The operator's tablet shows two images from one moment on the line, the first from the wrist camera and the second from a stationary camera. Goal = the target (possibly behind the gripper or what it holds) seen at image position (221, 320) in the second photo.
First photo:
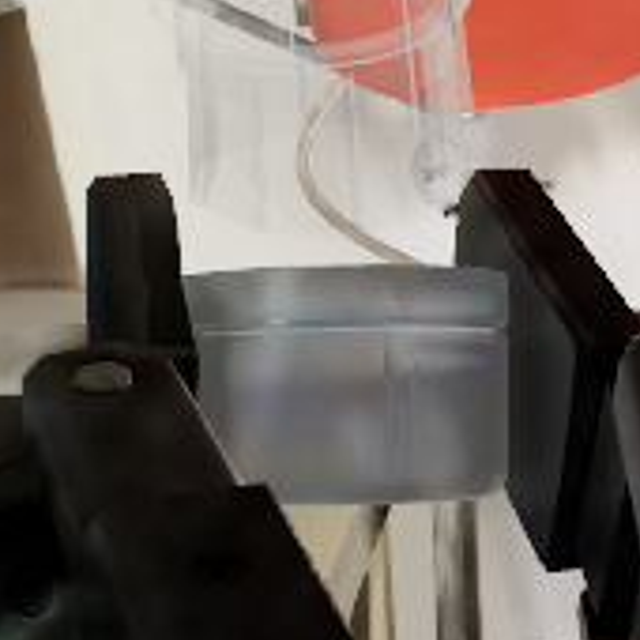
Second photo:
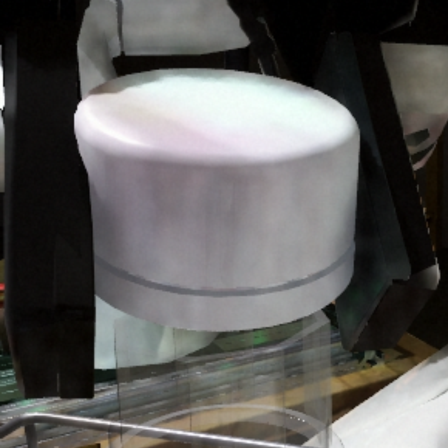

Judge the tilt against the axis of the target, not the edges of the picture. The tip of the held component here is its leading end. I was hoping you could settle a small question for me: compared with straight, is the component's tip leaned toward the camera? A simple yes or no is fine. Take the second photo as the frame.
No

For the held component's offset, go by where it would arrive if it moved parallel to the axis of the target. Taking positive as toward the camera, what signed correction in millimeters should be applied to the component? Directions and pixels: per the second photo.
-1.5 mm

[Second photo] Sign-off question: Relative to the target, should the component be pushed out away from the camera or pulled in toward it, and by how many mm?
Out away from the camera, 1.5 mm

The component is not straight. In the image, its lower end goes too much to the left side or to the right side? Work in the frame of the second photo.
left

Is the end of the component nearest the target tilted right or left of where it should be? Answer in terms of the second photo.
left
